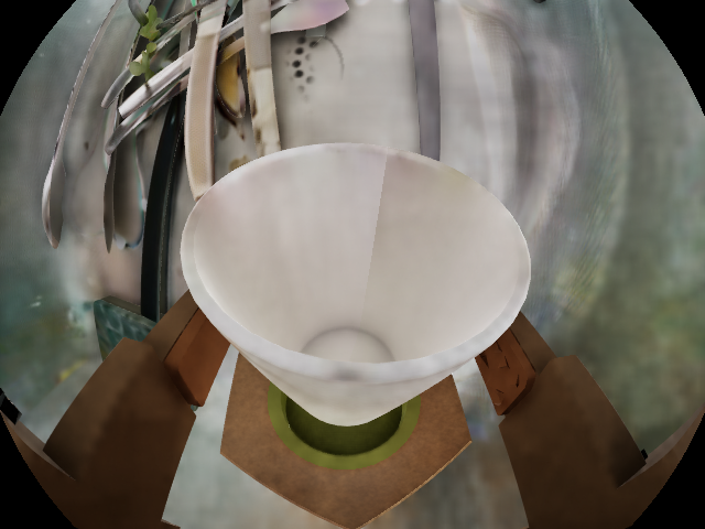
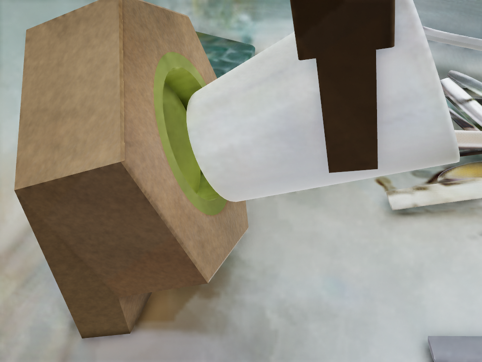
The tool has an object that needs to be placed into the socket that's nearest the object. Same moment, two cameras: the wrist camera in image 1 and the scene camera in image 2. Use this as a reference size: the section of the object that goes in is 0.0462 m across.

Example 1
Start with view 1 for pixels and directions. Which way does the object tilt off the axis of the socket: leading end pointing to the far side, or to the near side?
far side

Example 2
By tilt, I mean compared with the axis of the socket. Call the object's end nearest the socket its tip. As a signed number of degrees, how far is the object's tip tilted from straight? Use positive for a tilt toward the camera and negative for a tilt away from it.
-7.2°

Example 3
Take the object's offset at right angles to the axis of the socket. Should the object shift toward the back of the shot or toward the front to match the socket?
Toward the front

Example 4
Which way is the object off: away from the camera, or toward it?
away

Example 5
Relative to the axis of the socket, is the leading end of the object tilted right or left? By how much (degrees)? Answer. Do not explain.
left, 1.5 degrees

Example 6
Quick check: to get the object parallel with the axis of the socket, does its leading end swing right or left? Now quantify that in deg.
right, 1.5 degrees

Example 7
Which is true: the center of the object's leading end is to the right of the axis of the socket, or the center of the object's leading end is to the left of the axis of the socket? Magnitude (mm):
right, 0.6 mm

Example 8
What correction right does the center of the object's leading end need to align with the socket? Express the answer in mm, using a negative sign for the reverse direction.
-0.6

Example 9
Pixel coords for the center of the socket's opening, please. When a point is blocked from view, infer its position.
(343, 394)

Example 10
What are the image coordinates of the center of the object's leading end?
(345, 372)

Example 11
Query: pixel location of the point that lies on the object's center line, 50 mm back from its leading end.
(352, 294)

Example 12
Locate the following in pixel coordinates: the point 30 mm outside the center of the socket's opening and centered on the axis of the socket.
(344, 355)

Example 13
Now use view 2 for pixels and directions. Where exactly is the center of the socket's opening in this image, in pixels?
(197, 134)

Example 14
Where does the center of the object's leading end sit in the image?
(219, 146)

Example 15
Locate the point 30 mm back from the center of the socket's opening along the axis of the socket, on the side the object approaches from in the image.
(274, 113)

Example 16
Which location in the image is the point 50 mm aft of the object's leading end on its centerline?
(347, 98)

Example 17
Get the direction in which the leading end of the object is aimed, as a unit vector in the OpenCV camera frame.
[-0.87, 0.29, 0.39]

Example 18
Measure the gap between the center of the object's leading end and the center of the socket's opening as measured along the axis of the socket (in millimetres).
5.7 mm

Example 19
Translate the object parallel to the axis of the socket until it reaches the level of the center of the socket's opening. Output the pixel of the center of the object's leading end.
(205, 150)

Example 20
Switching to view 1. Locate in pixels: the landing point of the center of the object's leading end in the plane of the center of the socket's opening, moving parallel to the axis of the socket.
(345, 379)

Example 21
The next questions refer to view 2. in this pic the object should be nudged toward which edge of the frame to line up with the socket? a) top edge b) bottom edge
a

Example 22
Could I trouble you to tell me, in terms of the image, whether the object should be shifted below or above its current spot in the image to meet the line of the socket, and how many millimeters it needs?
Above, 6.5 mm
